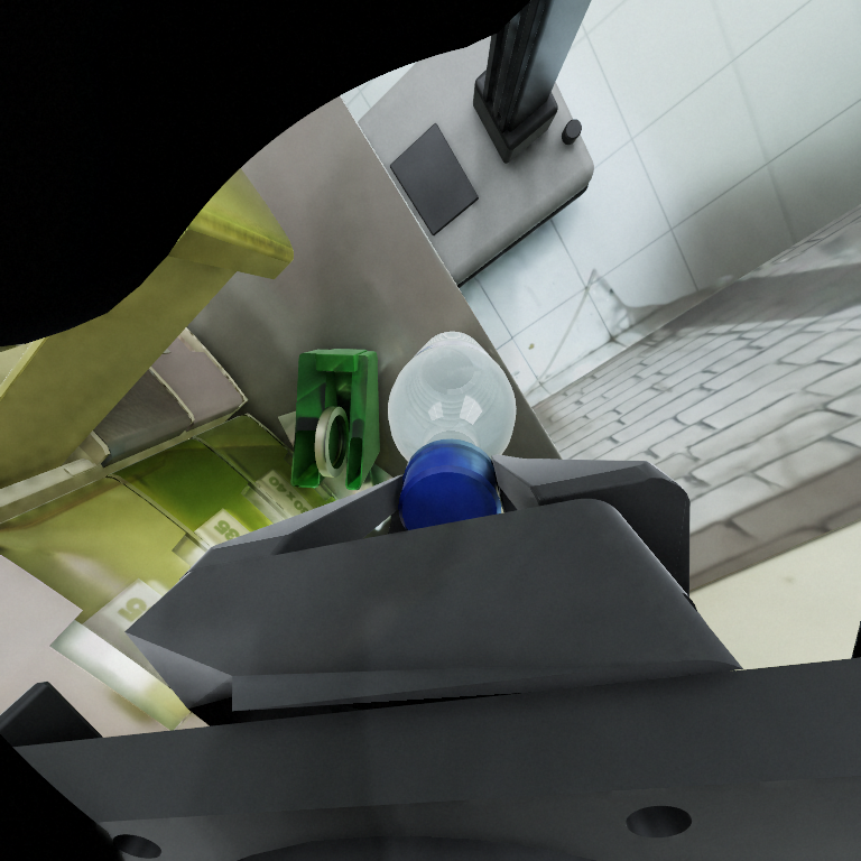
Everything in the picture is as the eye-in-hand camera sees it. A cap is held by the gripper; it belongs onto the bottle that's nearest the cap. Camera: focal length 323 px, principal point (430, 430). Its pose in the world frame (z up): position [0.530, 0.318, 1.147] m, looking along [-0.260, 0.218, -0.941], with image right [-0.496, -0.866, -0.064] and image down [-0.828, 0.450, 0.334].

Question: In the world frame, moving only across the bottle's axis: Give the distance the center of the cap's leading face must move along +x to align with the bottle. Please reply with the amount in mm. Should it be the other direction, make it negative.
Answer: -2.7

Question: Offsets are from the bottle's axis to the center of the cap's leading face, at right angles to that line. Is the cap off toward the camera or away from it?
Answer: toward

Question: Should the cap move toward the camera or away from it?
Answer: away

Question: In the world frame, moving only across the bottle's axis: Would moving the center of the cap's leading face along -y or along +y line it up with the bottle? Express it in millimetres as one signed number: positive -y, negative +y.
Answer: -1.5

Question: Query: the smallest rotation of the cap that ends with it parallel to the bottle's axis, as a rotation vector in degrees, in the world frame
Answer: [2, 1, 0]

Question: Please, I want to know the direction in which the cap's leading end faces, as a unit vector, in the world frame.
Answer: [0.02, -0.03, -1.00]

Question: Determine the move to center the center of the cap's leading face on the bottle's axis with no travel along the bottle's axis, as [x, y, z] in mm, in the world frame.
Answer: [-2.7, 1.5, 0.0]

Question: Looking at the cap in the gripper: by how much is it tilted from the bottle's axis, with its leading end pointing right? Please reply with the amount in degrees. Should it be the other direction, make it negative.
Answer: 1

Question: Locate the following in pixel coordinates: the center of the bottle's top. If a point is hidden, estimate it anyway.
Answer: (450, 456)

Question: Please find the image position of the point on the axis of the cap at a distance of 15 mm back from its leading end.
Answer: (449, 504)

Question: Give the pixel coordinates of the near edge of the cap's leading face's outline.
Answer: (450, 438)

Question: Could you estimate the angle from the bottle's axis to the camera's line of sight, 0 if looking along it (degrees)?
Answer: 24

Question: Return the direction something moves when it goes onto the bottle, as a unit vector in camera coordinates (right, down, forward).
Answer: [0.06, -0.33, 0.94]

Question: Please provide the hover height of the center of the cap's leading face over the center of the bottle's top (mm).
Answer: 30.1

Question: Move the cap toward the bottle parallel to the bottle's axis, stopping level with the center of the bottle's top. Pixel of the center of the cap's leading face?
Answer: (450, 450)
